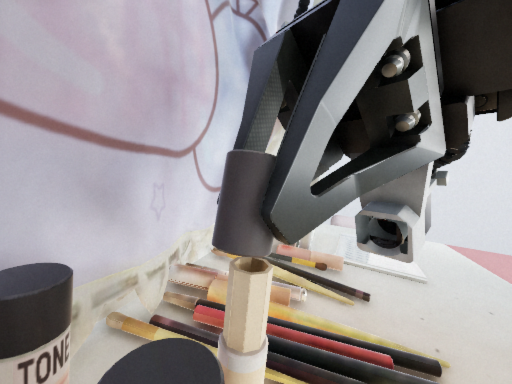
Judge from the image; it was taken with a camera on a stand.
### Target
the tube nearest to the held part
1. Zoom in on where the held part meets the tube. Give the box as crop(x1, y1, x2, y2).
crop(140, 90, 340, 290)
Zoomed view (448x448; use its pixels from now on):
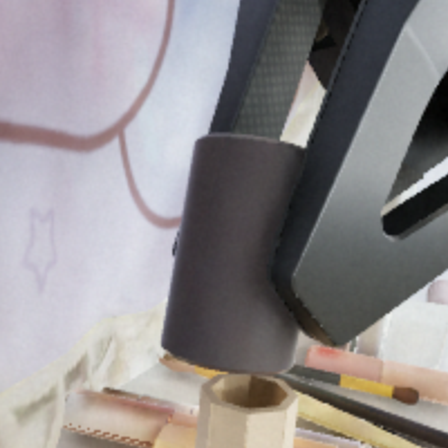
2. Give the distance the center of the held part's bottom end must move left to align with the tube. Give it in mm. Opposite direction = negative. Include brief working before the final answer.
Leading end at (227, 356), tube at (250, 390)
Gap along the axis ≈ 6.1 mm
Pushed straight on, it lands at (222, 398)
Its miss has a component of 26.5 px left
Scale that way ≈ 7.02 px/mm
Offset = 26.5 / 7.02 = 3.8 mm
So: -3.8
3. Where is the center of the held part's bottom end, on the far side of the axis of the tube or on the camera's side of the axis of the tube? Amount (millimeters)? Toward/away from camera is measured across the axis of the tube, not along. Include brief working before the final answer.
Leading end at (227, 356), tube at (250, 390)
Gap along the axis ≈ 6.1 mm
Pushed straight on, it lands at (222, 398)
Its miss has a component of 10.4 px towards the camera
Scale that way ≈ 3.04 px/mm
Offset = 10.4 / 3.04 = 3.4 mm
So: Camera's side, 3.4 mm
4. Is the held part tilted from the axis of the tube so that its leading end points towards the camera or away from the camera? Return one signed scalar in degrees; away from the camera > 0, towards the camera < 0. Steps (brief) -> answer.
If it were straight, the held part would be seen about 70° from end-on
It's seen about 77° from end-on
Its top leans 77 - 70 = 7° away from the camera, so its leading end points towards the camera
So: -7
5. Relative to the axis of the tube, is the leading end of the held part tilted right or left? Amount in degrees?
Left, 3°
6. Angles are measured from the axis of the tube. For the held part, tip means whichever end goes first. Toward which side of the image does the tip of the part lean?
Left
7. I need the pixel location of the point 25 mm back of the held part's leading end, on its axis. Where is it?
(256, 178)
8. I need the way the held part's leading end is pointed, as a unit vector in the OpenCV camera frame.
[-0.16, 0.99, -0.03]
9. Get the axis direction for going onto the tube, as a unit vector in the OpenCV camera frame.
[-0.11, 0.99, 0.10]
